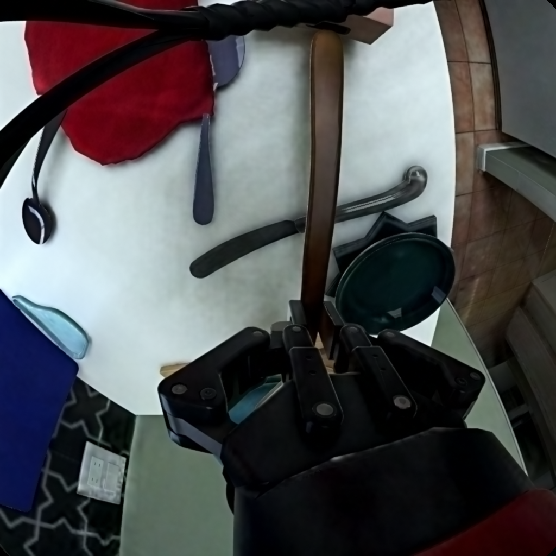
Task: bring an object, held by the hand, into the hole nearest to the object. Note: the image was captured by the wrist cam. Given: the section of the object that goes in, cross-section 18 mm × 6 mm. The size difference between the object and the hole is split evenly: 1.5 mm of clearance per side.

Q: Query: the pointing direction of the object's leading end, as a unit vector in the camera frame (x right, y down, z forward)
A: [0.05, -0.92, -0.39]

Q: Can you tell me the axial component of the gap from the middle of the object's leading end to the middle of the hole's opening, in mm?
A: 1.0

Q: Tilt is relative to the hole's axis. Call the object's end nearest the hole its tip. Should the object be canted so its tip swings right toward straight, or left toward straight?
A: Right

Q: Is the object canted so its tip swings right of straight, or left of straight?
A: Left

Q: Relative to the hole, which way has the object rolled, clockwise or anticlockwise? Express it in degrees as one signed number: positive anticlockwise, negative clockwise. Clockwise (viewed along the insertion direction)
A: 2

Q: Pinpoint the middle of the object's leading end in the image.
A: [327, 30]

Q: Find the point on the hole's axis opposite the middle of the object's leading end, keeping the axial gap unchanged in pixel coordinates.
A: [327, 28]

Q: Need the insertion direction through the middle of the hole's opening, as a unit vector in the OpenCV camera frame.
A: [0.12, -0.91, -0.41]

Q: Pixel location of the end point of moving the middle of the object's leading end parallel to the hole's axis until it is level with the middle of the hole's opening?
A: [327, 29]

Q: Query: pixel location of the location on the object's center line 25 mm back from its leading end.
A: [326, 66]

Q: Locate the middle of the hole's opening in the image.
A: [328, 26]

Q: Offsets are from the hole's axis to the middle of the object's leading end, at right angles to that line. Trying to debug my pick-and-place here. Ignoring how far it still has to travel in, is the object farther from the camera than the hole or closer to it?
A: Farther

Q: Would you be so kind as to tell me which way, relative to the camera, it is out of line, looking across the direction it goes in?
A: Away from the camera

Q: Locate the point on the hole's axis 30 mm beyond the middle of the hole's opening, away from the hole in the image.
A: [322, 70]
